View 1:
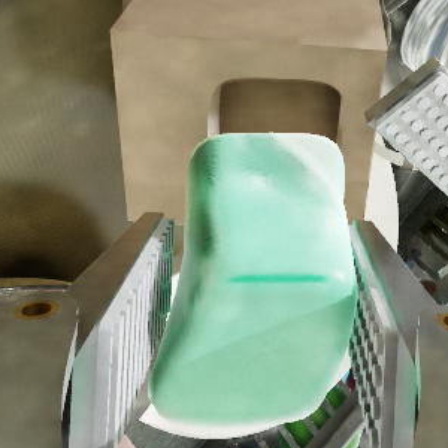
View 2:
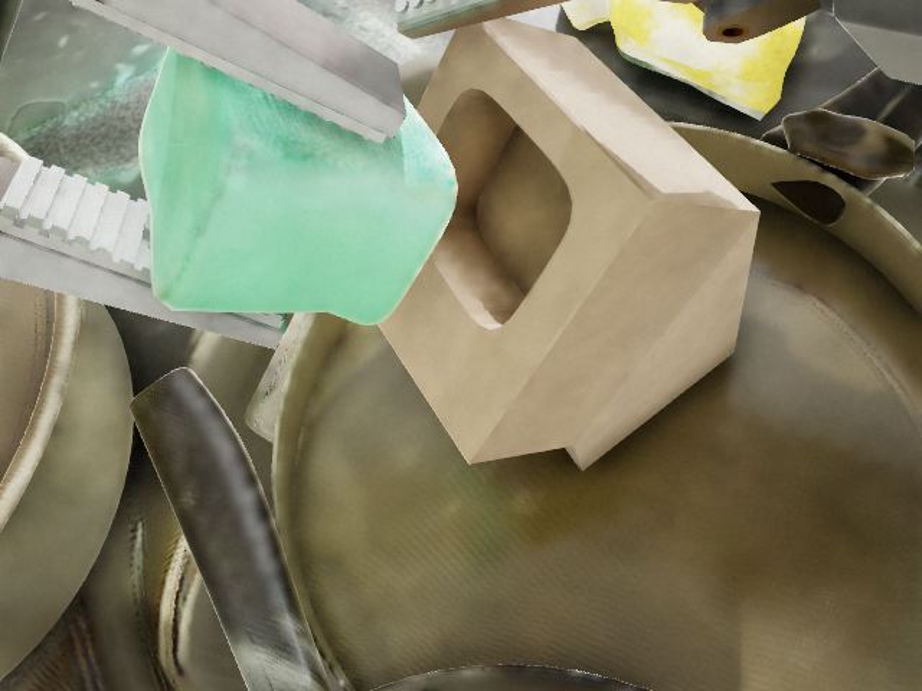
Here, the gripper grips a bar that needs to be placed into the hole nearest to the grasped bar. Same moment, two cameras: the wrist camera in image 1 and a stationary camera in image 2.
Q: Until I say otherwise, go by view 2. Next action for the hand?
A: Tilt the bar's tail end 5 degrees down in the image, pivoting on its leading end. Move the bar 0.9 mm down in the image and 1.4 mm closer to the camera. Then push it straight in.

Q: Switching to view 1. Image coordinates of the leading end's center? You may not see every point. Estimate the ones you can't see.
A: (263, 208)

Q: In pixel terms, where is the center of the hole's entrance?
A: (273, 145)

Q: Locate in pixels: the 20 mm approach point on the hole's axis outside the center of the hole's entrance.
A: (266, 189)

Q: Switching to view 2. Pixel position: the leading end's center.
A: (372, 195)

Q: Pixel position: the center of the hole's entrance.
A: (481, 208)

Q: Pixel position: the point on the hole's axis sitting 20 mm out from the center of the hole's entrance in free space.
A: (412, 202)

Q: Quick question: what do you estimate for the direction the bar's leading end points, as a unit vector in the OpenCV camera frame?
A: [0.75, 0.04, 0.66]

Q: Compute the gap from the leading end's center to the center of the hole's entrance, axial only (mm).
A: 29.4 mm

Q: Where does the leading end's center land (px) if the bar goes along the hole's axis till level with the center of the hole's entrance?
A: (477, 204)

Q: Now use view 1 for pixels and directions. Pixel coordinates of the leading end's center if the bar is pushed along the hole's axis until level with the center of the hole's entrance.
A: (273, 140)

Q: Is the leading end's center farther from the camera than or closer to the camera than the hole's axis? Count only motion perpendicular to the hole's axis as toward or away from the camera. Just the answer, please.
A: closer

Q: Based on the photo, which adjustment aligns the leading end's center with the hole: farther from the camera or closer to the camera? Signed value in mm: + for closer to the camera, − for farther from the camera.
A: -1.7
